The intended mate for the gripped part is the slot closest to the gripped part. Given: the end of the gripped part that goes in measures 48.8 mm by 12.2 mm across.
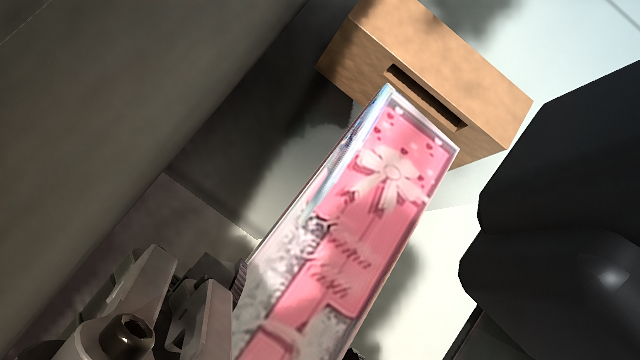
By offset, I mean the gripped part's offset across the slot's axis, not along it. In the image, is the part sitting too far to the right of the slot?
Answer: Yes

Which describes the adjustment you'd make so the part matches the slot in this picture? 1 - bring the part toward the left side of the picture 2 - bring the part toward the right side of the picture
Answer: 1

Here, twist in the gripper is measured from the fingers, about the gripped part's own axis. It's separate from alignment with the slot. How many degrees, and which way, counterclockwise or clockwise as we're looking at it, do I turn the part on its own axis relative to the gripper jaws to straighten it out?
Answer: 2 degrees counterclockwise

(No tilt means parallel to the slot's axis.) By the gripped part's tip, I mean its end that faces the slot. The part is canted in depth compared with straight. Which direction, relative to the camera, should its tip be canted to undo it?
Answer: Toward the camera

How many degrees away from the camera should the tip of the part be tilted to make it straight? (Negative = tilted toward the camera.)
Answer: -11°

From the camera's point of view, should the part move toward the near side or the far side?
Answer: Toward the far side.
